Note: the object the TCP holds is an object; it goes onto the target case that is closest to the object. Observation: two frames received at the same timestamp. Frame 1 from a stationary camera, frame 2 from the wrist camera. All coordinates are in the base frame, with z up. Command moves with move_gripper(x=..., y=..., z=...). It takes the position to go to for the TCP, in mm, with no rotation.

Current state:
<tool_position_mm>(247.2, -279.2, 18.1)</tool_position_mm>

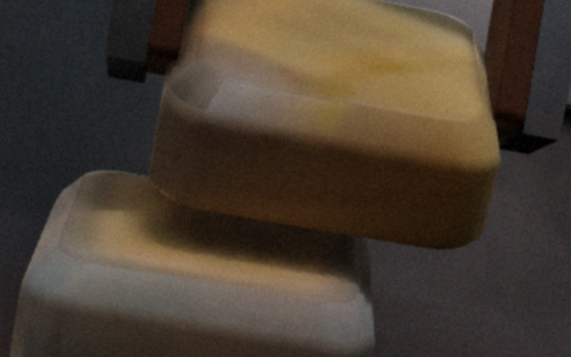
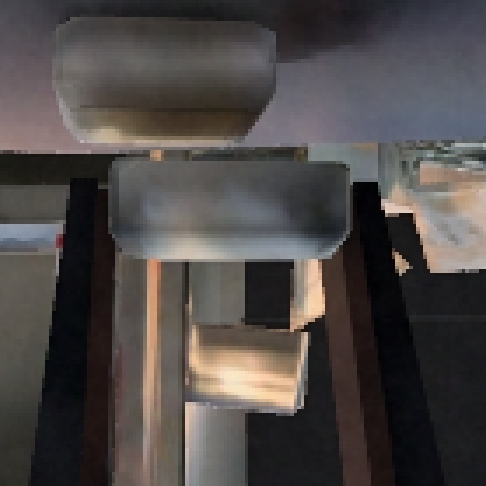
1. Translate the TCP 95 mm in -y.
move_gripper(x=247.2, y=-374.2, z=18.1)
